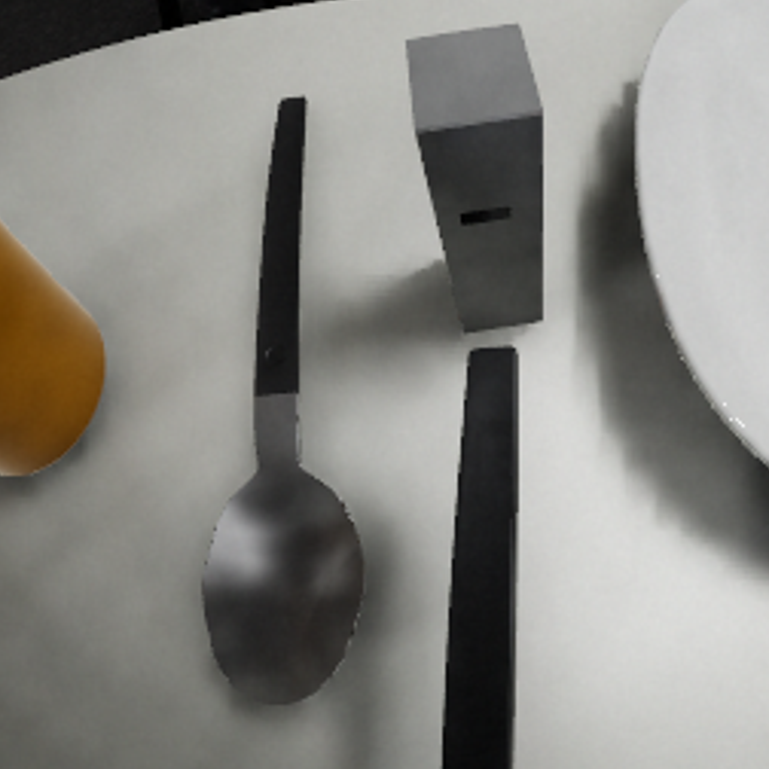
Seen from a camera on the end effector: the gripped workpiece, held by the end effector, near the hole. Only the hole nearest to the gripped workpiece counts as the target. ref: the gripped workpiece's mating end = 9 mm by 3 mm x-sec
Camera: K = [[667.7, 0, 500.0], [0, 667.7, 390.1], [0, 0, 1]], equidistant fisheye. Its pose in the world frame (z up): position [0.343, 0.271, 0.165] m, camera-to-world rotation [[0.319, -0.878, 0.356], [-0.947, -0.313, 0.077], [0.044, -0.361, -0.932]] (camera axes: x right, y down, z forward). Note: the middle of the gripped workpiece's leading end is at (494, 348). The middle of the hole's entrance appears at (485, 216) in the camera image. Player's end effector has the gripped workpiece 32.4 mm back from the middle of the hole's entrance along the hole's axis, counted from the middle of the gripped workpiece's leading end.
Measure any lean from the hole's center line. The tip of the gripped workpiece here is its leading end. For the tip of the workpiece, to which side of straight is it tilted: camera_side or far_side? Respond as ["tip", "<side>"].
["tip", "far_side"]

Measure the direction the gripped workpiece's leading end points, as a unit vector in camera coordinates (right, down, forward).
[0.04, -0.92, 0.38]

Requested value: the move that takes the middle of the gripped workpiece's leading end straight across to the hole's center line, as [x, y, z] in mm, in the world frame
[1.4, -2.8, -6.1]

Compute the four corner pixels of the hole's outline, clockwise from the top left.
(459, 213), (510, 206), (511, 218), (461, 225)

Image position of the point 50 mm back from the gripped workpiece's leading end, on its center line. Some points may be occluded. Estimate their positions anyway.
(480, 646)

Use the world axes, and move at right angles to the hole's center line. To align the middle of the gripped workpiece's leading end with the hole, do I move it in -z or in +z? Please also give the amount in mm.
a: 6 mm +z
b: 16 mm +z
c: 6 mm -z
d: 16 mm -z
c

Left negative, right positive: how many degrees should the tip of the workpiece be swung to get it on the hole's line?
-10°

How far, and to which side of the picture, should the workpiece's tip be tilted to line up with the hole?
10° to the left

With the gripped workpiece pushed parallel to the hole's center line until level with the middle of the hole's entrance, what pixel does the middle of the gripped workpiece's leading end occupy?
(470, 199)

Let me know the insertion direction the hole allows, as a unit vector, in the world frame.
[0.89, 0.45, 0.00]

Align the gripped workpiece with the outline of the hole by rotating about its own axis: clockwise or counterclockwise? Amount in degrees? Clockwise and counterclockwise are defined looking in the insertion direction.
Unclear from this view: somewhere between 20° clockwise and 7° counterclockwise. I'd look again from closer, or from another side.

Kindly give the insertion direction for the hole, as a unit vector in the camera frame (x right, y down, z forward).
[-0.15, -0.92, 0.35]

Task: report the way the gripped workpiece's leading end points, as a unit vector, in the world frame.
[0.96, 0.28, -0.02]

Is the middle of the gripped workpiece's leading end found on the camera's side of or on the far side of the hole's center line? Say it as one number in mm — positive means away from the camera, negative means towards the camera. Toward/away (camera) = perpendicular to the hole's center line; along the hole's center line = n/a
-6

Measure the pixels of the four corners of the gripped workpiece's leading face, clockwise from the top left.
(468, 346), (515, 342), (519, 349), (473, 353)
